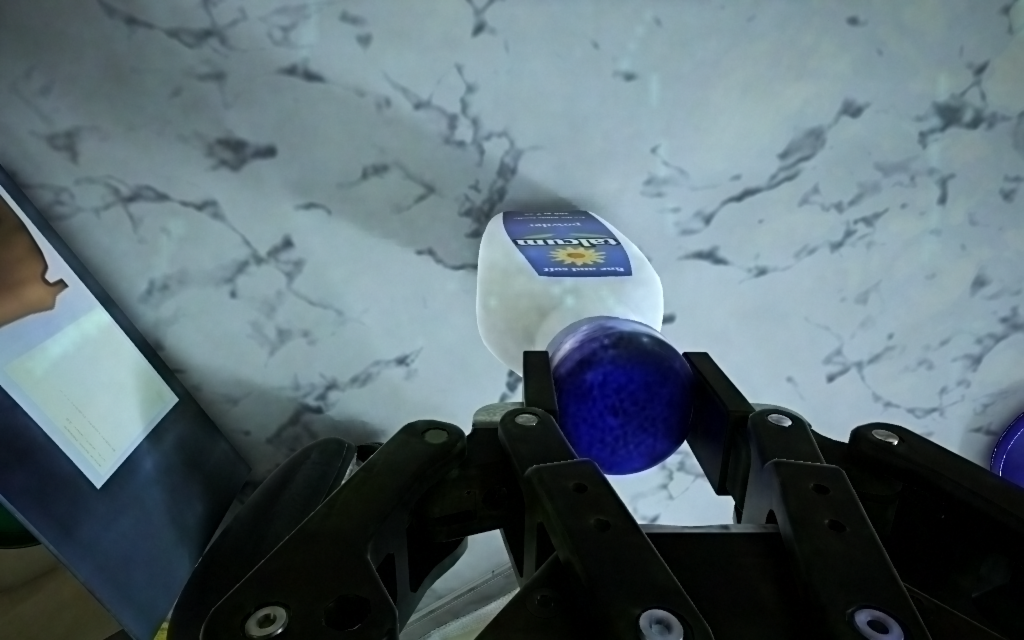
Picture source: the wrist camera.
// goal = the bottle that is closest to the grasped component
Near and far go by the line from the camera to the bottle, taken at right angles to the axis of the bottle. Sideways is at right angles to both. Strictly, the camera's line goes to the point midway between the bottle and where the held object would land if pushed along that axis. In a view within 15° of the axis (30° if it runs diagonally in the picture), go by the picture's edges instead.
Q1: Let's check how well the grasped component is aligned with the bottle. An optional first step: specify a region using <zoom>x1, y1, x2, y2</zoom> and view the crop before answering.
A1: <zoom>470, 200, 750, 480</zoom>
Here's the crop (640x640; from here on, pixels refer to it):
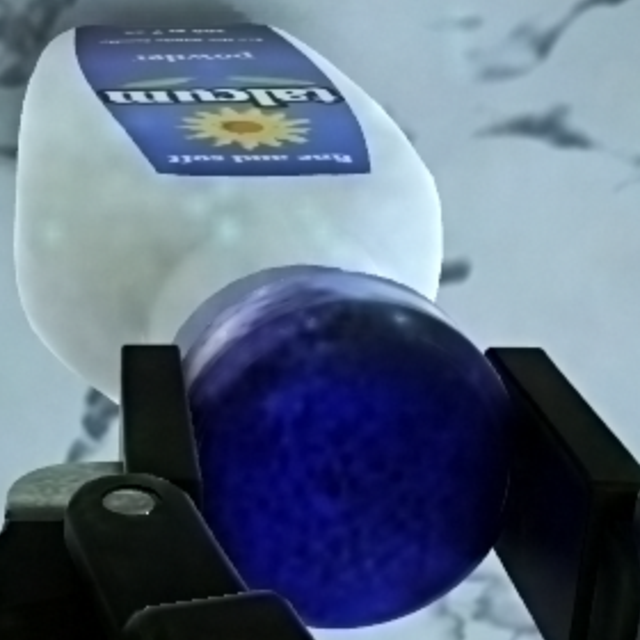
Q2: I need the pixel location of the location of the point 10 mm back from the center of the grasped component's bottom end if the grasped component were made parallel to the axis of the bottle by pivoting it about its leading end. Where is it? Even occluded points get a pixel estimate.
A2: (345, 467)
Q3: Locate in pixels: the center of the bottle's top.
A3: (291, 389)
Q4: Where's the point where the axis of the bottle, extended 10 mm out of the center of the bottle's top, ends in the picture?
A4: (307, 425)
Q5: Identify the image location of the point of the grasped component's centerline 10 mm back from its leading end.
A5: (341, 457)
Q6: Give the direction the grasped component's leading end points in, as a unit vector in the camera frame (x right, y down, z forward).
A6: [-0.02, -0.26, 0.97]
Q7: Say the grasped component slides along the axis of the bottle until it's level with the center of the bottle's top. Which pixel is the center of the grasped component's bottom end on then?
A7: (297, 368)
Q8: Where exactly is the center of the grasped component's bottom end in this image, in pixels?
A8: (325, 426)
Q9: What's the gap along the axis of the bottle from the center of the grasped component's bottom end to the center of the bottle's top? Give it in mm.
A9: 16 mm
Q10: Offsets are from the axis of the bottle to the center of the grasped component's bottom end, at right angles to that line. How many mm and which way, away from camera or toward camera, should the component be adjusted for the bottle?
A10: 3 mm away from the camera.
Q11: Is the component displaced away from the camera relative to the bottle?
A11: No
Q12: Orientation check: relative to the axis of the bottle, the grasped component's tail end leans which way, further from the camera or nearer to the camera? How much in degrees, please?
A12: 8° nearer
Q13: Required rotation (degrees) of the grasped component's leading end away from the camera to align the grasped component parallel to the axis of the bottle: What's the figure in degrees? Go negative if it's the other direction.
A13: -8
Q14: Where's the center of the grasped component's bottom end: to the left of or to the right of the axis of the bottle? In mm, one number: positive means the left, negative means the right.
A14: -2
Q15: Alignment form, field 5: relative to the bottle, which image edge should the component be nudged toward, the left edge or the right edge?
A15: Left edge
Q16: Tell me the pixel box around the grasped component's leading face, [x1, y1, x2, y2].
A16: [163, 270, 488, 572]
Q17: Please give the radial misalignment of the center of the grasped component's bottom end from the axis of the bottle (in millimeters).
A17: 3
